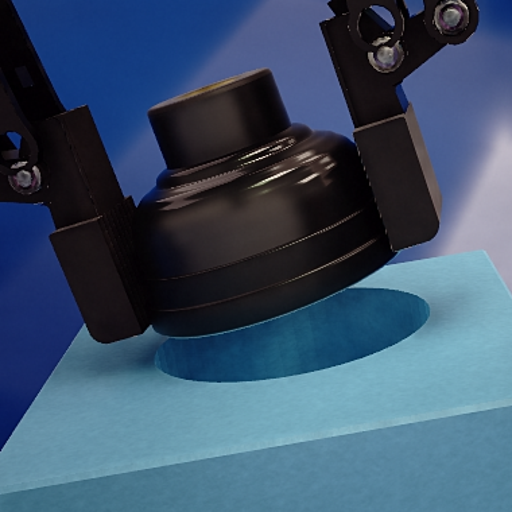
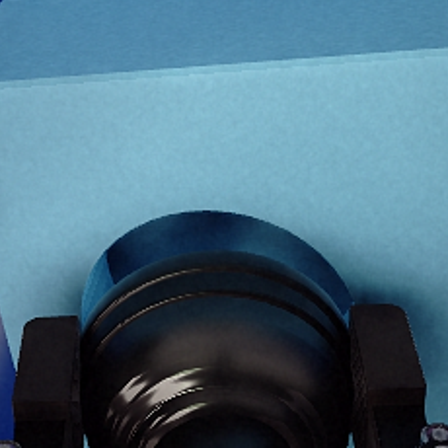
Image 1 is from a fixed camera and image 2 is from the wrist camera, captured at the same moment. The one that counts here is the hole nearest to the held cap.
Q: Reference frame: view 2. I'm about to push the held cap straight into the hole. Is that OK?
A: Not yet. Tilt the held cap's rear end 10° to the left and 2° away from the viewer, pivoting on its leading end. Then slide it straight in.
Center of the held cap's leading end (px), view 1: (282, 282)
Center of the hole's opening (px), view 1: (293, 330)
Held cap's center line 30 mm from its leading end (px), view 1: (210, 96)
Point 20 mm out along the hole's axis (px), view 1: (269, 205)
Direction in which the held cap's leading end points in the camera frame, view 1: [0.31, 0.90, 0.29]
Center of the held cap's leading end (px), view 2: (213, 362)
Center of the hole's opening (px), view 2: (217, 329)
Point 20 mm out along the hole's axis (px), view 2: (200, 417)
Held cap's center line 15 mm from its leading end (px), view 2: (218, 432)
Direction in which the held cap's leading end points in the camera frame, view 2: [-0.02, -0.45, 0.89]
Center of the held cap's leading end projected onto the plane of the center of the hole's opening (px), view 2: (219, 330)
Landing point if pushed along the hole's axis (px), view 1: (291, 330)
